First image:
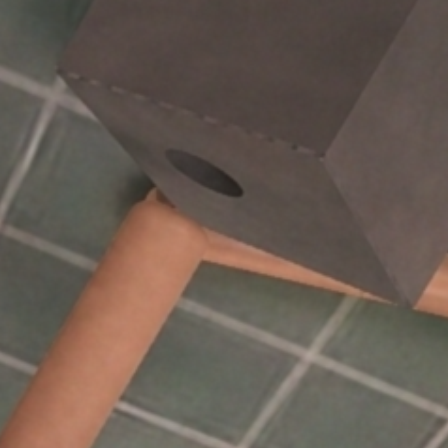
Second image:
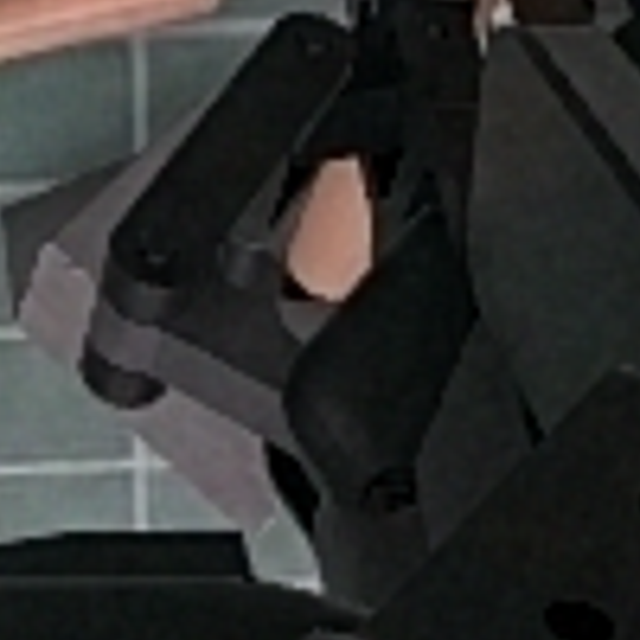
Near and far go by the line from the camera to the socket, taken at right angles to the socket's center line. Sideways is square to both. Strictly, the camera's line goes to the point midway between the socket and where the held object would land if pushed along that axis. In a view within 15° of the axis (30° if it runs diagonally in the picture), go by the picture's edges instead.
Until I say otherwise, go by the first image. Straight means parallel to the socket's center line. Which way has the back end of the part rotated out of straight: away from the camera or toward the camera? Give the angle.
Away from the camera, 4.5°

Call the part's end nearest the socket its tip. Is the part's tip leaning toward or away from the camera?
It's leaning toward the camera.

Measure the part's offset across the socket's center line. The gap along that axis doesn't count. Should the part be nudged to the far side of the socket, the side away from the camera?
Yes
